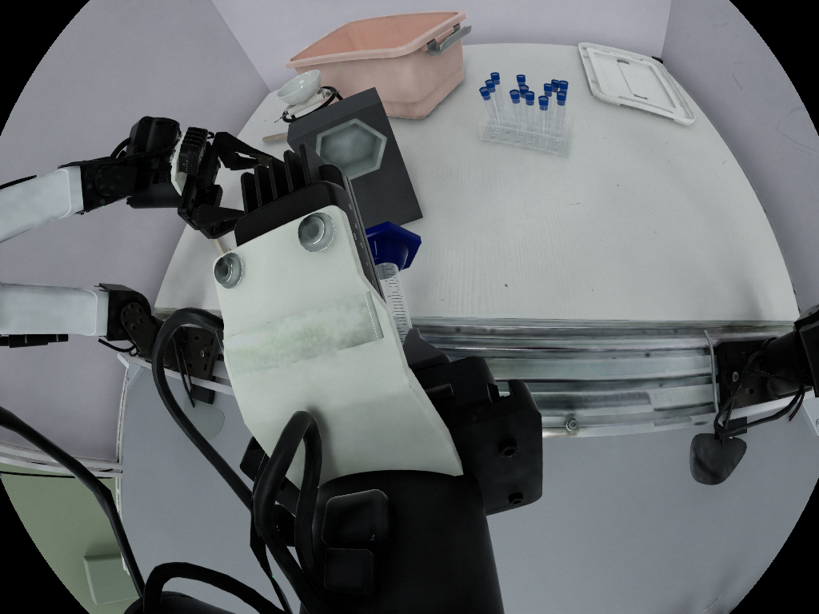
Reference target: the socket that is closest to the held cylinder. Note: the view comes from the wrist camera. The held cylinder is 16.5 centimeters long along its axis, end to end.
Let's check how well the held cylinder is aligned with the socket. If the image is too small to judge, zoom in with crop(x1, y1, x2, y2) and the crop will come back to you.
crop(230, 0, 570, 340)
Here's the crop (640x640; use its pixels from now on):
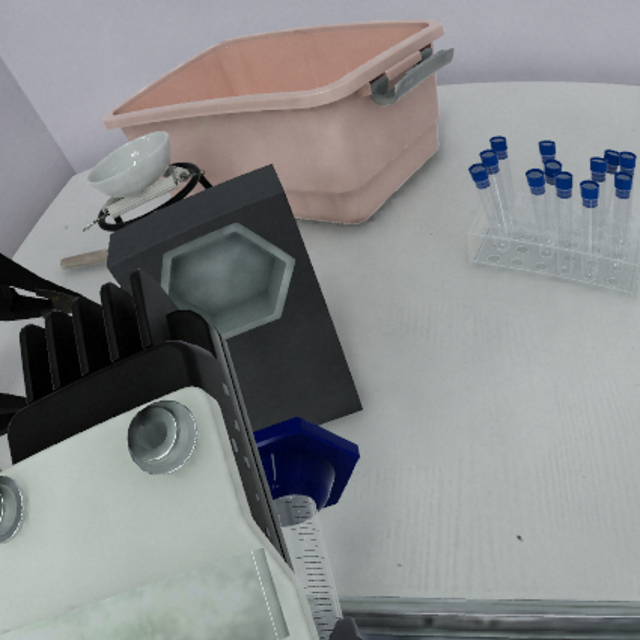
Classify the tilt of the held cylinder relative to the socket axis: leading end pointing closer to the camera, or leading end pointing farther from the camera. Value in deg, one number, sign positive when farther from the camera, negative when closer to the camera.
-1
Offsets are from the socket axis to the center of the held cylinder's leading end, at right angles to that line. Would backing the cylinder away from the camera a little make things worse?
Yes
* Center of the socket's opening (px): (225, 286)
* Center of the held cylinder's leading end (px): (280, 471)
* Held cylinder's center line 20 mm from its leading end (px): (290, 517)
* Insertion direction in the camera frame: [-0.23, -0.88, 0.42]
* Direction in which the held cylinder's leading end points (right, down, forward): [-0.22, -0.89, 0.40]
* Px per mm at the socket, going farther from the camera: 1.6
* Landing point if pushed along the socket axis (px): (238, 288)
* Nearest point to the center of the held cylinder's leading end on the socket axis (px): (262, 470)
